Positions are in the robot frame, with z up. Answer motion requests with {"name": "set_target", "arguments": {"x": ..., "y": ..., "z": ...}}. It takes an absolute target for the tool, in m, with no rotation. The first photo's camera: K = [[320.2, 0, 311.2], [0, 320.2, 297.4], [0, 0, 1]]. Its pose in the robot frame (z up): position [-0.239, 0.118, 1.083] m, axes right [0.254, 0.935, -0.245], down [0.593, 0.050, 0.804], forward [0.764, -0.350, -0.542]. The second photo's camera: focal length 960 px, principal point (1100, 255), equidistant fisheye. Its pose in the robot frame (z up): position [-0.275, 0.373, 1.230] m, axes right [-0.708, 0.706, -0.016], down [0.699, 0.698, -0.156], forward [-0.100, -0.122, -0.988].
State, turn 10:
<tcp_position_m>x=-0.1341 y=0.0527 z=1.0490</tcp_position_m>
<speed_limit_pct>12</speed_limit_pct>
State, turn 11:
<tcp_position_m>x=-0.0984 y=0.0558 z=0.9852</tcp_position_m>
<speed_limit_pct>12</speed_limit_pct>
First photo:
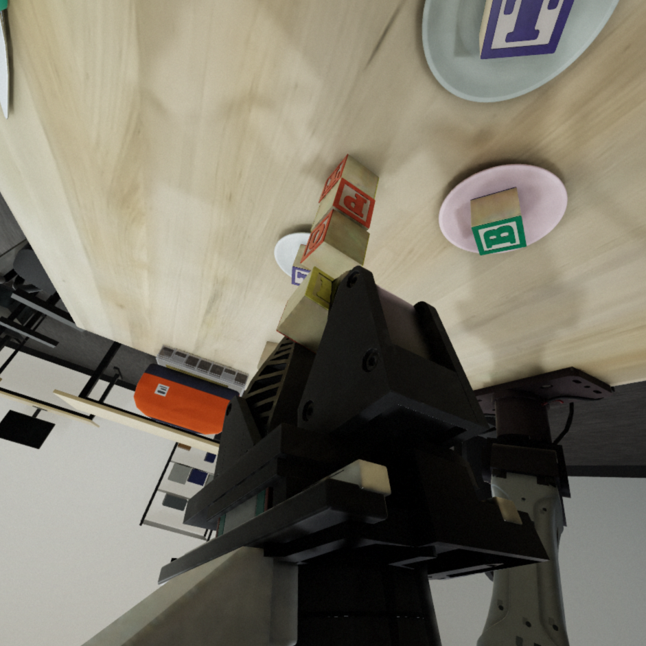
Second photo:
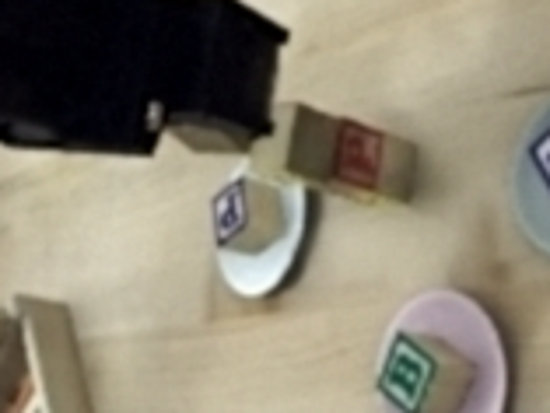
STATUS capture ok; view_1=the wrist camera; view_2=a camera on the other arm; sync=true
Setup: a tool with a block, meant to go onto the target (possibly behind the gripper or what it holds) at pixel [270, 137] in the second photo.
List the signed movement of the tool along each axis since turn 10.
x=0.0357 y=0.0031 z=-0.0638
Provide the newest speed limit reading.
12%
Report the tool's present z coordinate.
0.9852
